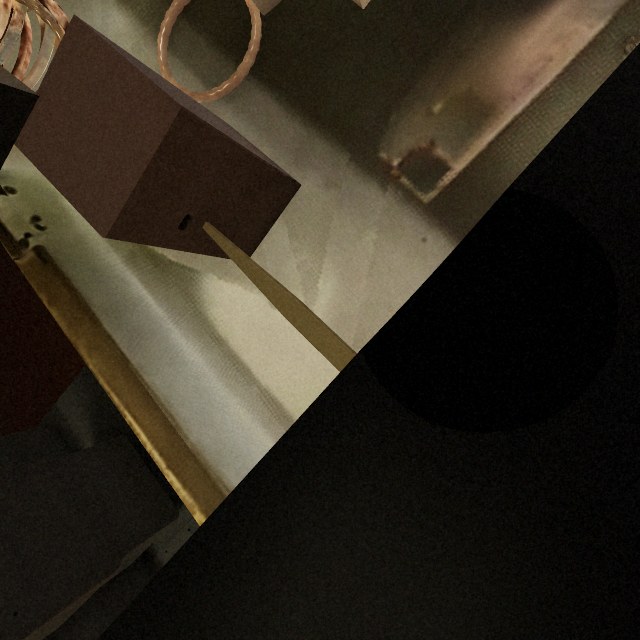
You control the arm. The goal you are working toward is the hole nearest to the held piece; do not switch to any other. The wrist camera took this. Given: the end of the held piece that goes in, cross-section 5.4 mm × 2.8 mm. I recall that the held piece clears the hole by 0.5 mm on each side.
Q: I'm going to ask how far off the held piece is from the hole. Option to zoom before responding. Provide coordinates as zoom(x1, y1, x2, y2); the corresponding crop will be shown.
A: zoom(130, 160, 270, 300)
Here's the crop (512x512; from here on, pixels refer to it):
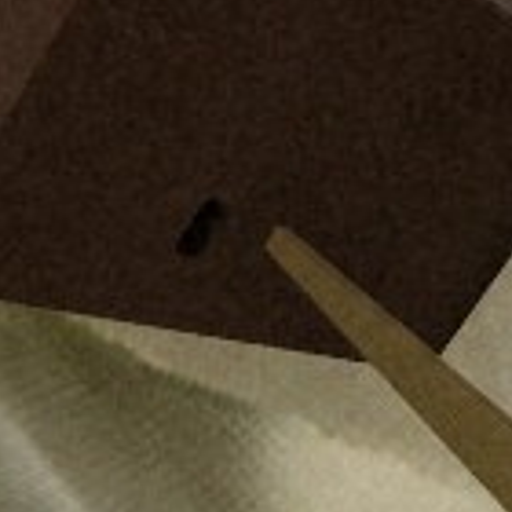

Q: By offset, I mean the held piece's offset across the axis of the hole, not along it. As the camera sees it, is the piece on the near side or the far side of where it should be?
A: the near side

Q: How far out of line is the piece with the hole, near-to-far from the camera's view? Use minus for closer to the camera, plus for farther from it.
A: -3 mm

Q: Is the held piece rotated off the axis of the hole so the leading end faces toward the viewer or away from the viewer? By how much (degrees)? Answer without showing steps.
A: Toward, 1°

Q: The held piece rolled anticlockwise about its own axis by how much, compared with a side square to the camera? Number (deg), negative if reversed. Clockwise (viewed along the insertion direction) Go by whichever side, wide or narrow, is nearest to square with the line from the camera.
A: 19

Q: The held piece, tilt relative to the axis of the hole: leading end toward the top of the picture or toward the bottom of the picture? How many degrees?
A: 0°
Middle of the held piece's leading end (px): (276,237)
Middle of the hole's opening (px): (202,228)
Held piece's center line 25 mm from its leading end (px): (461,416)
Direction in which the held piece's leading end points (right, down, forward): [-0.71, -0.67, 0.23]
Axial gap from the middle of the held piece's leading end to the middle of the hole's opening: 8 mm
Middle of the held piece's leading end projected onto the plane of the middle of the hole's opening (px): (218,182)
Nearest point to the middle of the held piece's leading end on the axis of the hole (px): (259,283)
